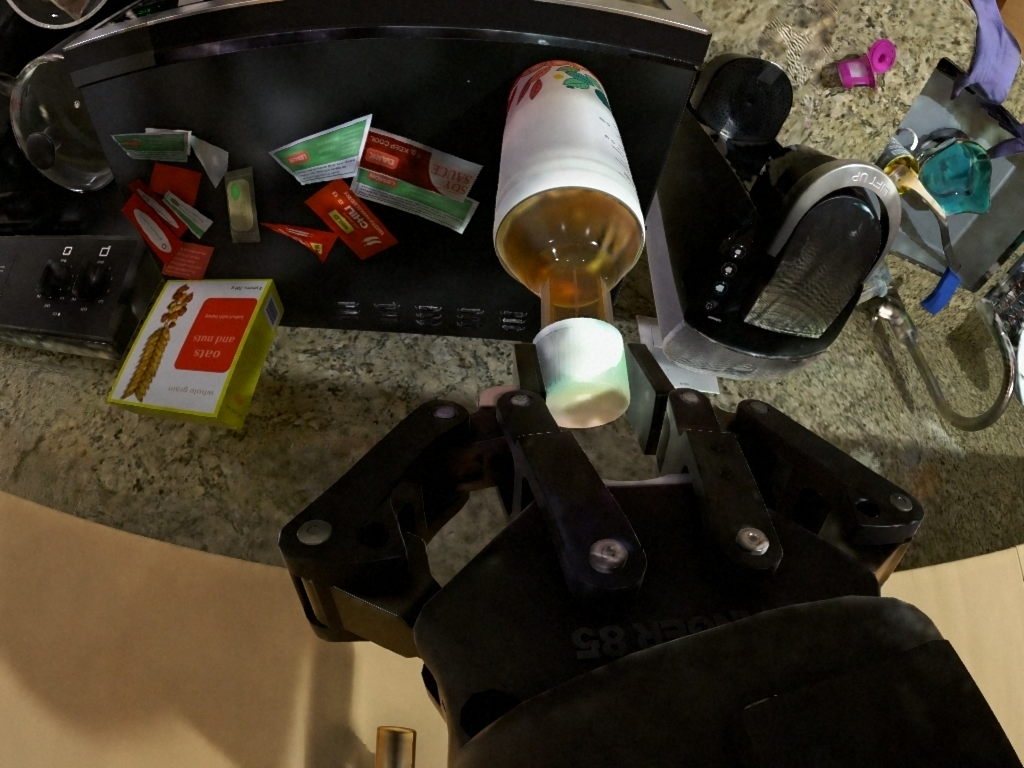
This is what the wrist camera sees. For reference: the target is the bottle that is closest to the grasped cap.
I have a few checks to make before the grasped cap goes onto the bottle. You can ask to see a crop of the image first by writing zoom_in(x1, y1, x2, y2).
zoom_in(460, 250, 670, 460)
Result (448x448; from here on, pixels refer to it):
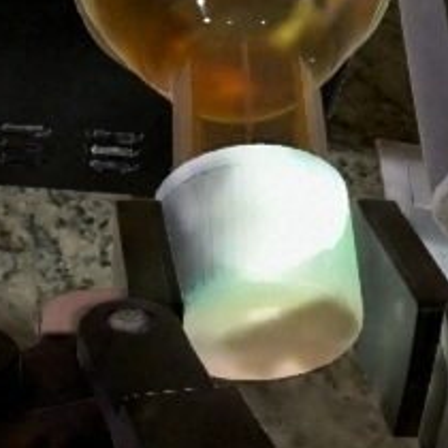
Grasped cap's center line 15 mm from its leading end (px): (255, 282)
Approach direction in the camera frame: [0.02, -0.83, 0.55]
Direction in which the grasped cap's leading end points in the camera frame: [0.02, -0.84, 0.54]
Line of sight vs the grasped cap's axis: 53°
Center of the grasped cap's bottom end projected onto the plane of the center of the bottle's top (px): (247, 167)
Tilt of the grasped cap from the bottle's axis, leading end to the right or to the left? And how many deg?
0°
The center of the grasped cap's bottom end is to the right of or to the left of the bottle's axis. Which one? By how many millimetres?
0.5 mm left
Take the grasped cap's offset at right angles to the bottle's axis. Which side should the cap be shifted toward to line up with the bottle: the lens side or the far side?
the far side
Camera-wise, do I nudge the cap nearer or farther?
farther
